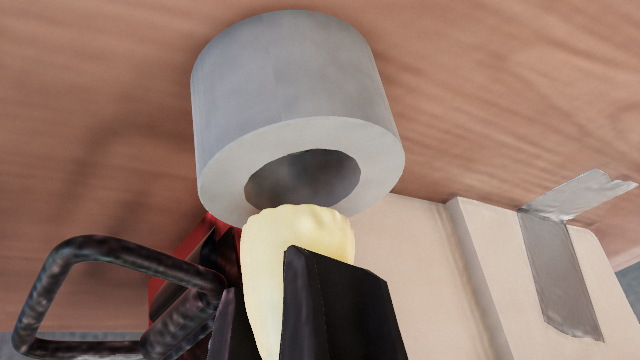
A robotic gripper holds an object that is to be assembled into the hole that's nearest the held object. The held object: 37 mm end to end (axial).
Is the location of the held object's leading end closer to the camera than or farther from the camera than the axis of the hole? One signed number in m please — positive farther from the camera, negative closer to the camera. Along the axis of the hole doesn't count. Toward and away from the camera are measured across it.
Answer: 0.0088
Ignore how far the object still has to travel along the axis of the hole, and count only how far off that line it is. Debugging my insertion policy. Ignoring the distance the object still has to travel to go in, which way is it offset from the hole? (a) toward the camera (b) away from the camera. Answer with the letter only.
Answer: b
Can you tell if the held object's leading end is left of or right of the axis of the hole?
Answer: left
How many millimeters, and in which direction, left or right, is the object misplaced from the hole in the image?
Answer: 3.6 mm, left
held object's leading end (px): (299, 229)
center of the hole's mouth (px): (304, 184)
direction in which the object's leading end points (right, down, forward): [0.01, -0.84, 0.54]
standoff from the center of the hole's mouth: 0.0088 m
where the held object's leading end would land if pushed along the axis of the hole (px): (294, 202)
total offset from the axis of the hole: 0.0095 m
